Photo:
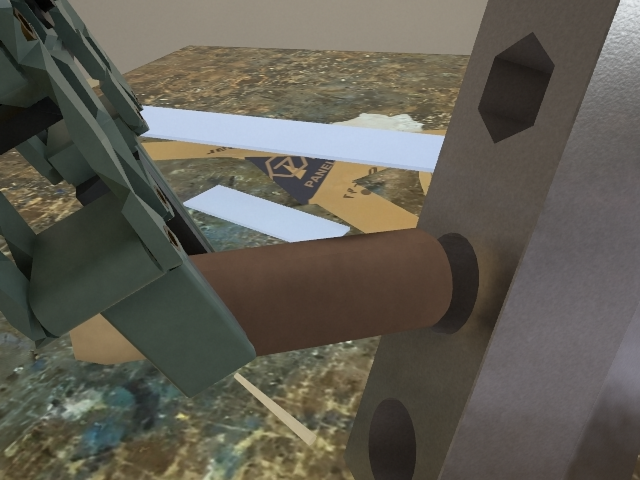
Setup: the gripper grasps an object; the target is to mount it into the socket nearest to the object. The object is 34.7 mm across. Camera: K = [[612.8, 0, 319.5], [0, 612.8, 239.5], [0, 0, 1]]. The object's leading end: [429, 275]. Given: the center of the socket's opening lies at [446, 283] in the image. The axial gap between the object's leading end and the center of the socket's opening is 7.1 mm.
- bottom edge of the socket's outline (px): [440, 335]
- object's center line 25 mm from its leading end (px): [365, 285]
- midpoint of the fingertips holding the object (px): [203, 317]
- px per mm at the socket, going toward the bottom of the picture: 2.8
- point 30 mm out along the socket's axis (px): [372, 273]
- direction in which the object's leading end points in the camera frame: [0.94, -0.11, 0.33]
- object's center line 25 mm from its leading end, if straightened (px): [367, 267]
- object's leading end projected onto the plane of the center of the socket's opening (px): [446, 278]
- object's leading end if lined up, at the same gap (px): [429, 281]
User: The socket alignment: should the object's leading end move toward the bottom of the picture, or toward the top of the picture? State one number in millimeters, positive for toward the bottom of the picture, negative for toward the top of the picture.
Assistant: 2.0
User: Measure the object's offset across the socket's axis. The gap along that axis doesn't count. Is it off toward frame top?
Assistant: Yes
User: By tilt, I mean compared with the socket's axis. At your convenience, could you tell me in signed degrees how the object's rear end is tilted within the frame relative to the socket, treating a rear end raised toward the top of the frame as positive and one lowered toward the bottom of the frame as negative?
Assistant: -14°
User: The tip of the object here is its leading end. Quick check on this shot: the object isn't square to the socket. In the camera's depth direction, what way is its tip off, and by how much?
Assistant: Toward the camera, 3°
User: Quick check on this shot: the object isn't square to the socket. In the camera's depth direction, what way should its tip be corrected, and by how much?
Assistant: Away from the camera, 3°
